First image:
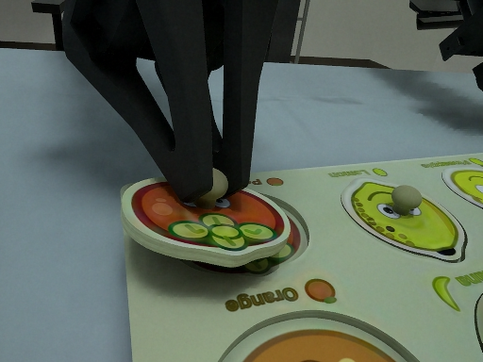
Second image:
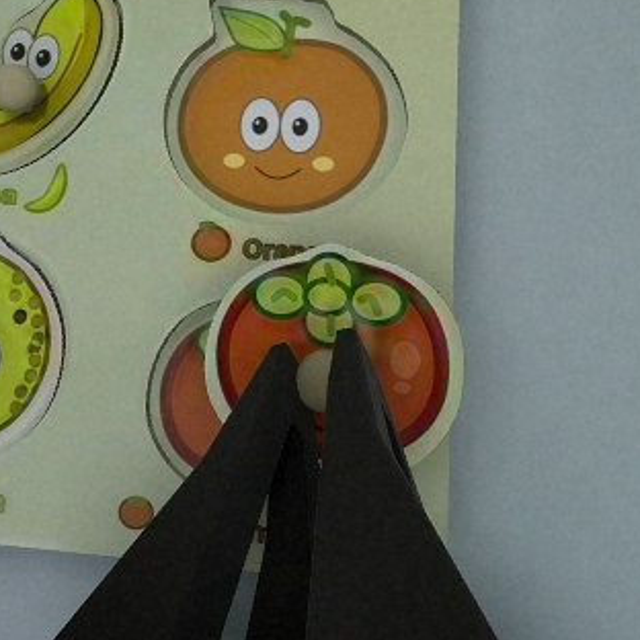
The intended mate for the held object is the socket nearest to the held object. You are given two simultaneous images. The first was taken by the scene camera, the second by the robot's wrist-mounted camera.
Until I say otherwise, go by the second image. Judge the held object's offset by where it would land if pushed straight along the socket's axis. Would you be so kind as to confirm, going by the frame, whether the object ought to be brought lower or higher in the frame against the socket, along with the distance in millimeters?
Lower, 9 mm

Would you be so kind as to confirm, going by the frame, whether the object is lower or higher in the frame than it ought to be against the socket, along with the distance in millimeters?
Higher, 9 mm

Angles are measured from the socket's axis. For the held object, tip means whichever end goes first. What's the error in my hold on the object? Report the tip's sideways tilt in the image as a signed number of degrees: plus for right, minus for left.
11°

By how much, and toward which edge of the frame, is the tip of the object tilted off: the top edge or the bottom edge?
6° toward the top edge

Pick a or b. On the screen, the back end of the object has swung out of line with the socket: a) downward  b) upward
a

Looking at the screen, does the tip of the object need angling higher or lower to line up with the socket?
Lower

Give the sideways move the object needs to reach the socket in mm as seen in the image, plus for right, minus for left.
-15 mm

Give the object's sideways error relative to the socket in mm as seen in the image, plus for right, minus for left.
+15 mm
